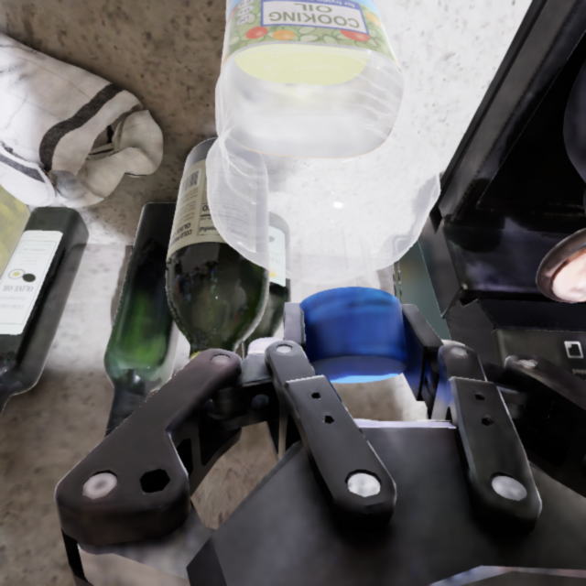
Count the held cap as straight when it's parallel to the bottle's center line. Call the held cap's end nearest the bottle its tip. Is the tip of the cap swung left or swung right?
It's swung right.

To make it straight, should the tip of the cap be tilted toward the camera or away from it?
The tip should be tilted 10° away from the camera.

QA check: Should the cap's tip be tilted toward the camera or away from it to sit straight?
The tip should be tilted 10° away from the camera.

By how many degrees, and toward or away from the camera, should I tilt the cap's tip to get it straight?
10 degrees, away from the camera.

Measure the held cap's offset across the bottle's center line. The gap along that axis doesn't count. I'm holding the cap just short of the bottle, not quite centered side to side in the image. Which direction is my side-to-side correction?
Leftward.
